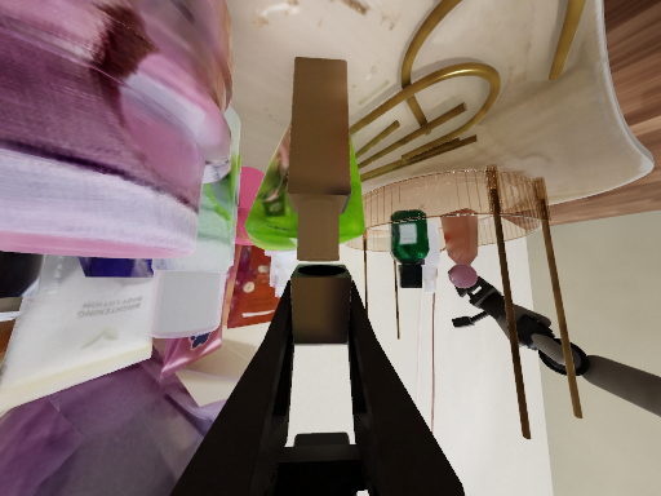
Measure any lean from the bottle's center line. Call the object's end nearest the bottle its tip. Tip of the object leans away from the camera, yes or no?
No
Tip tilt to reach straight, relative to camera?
16° away from the camera.
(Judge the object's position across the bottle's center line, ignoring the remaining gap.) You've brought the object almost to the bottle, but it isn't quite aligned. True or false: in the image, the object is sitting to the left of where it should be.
False
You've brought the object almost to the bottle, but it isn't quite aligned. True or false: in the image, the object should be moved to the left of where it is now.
True
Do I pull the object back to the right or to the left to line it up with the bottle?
left
